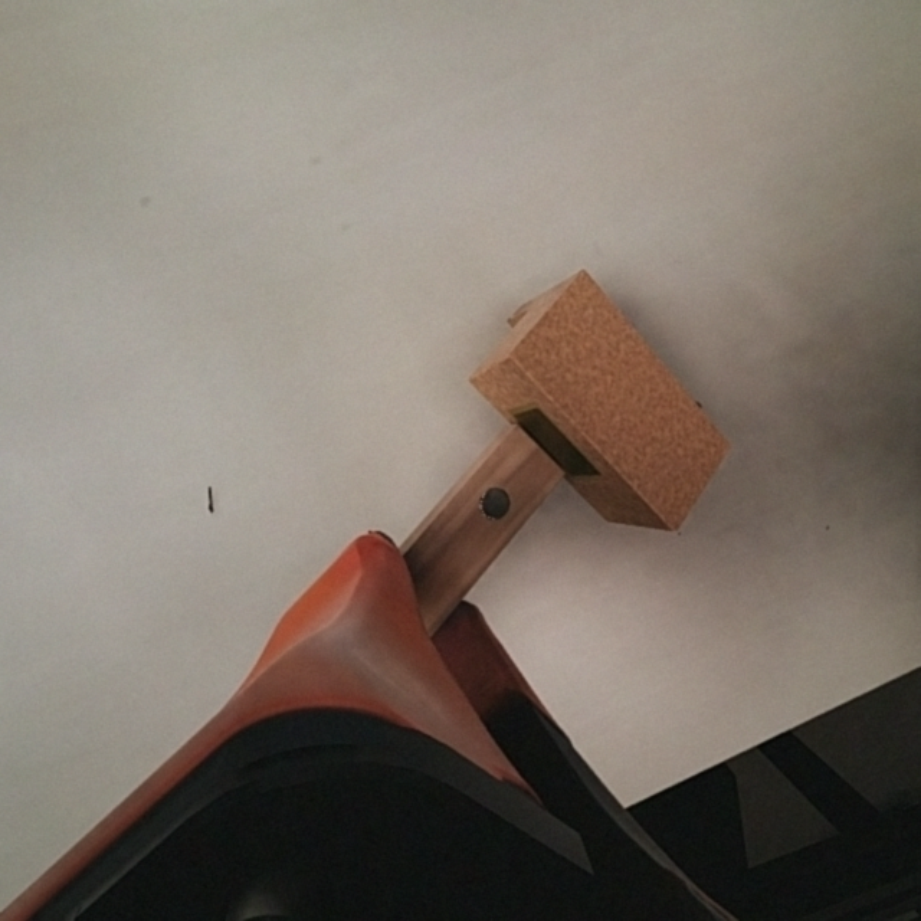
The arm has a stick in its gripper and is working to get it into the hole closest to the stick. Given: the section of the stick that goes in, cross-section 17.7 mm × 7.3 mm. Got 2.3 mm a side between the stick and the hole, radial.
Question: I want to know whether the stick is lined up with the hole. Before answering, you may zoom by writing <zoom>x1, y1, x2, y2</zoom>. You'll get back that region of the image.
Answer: <zoom>350, 350, 650, 650</zoom>
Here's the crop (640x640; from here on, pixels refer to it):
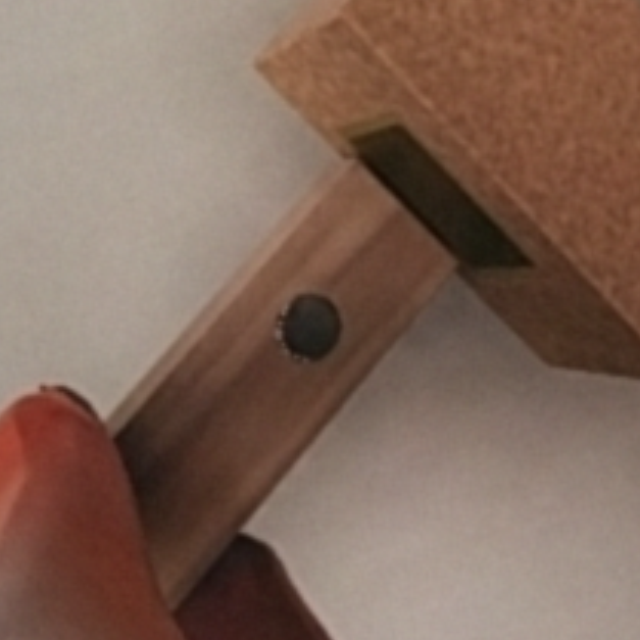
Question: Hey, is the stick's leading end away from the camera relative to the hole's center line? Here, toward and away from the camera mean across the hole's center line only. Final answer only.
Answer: yes
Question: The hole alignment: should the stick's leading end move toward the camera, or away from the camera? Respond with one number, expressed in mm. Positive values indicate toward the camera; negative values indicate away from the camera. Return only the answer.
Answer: 5
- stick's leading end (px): [396, 210]
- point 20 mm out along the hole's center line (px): [331, 340]
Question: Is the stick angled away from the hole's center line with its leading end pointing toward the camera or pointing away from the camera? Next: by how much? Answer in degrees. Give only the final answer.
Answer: 4.7° toward
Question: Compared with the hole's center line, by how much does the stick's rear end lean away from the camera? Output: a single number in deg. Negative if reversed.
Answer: 4.7
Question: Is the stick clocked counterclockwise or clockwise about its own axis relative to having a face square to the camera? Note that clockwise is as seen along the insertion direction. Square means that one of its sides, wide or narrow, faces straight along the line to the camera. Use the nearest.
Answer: clockwise
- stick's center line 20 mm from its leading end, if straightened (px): [291, 342]
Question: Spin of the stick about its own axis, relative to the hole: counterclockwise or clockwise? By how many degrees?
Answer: 0.0°
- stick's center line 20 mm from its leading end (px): [285, 340]
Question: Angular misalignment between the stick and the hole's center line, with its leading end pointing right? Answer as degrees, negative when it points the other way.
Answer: 1.9
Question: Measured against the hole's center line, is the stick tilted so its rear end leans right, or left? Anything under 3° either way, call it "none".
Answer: none
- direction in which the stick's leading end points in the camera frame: [0.65, -0.74, 0.17]
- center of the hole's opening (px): [439, 201]
